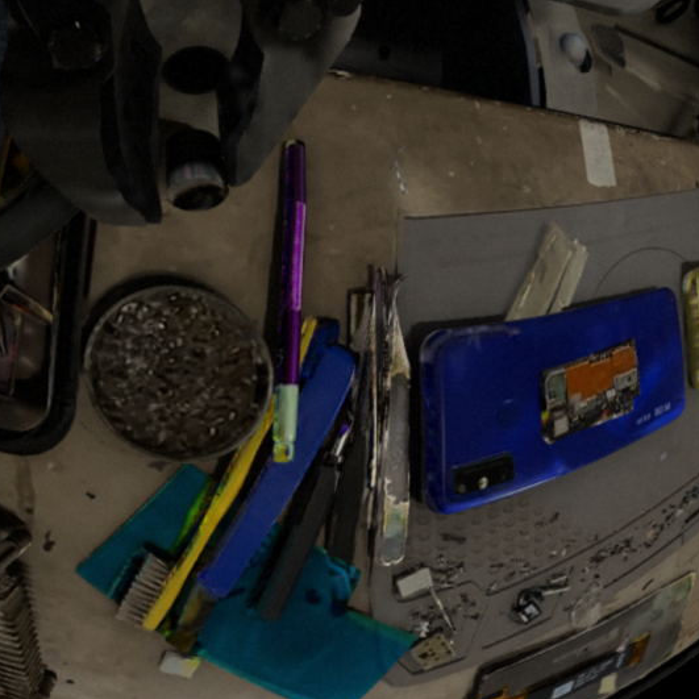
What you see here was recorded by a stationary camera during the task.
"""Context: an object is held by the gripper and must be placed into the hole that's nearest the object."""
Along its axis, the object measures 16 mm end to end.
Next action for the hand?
Swing the object's rear end 4 degrees further from the camera, pivoting on its leading end. Shift the object 3.4 mm to the right and 3.8 mm further from the camera. Then push it straight in.

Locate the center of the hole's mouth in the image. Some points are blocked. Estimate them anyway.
(196, 71)

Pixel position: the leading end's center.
(192, 147)

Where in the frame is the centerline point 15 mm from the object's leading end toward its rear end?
(196, 192)

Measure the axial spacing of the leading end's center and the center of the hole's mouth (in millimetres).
33.8 mm

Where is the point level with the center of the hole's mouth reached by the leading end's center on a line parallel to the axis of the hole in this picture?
(185, 63)

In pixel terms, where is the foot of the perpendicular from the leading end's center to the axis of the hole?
(206, 155)

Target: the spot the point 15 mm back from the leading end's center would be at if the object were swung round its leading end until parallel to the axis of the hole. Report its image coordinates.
(196, 195)
